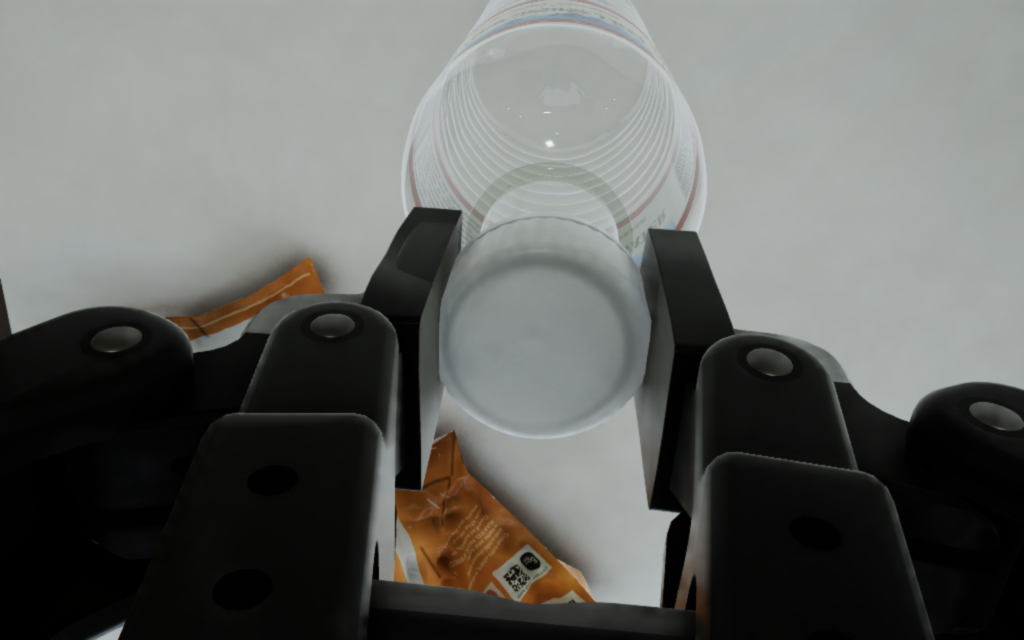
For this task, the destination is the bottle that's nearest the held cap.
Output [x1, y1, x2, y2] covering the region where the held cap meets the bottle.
[370, 60, 760, 450]
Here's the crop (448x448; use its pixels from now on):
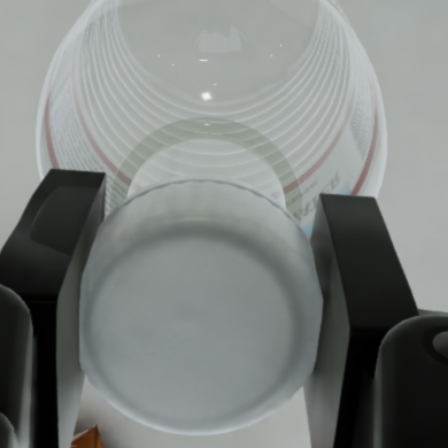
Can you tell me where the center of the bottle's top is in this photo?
(205, 215)
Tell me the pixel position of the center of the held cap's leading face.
(199, 284)
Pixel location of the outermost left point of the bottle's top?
(107, 209)
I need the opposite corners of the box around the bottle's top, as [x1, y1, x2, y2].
[108, 120, 303, 301]
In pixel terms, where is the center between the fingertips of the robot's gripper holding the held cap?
(203, 252)
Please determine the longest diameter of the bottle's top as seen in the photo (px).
195
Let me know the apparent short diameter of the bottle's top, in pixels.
181
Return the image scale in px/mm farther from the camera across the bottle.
6.1
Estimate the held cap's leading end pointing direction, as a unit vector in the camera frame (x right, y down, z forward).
[0.05, -0.36, 0.93]
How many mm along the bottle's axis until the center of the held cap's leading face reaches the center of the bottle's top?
30.0 mm
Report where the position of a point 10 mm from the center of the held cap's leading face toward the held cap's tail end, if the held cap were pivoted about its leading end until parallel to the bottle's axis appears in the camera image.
(197, 323)
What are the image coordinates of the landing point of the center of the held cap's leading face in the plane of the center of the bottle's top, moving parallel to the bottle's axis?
(204, 195)
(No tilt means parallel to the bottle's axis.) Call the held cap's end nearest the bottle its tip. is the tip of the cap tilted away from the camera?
yes
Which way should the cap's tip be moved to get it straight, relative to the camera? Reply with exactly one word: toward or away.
toward
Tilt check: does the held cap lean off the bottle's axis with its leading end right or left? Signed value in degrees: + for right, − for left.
0
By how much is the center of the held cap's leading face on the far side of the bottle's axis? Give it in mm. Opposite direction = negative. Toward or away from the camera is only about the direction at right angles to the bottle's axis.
-3.1
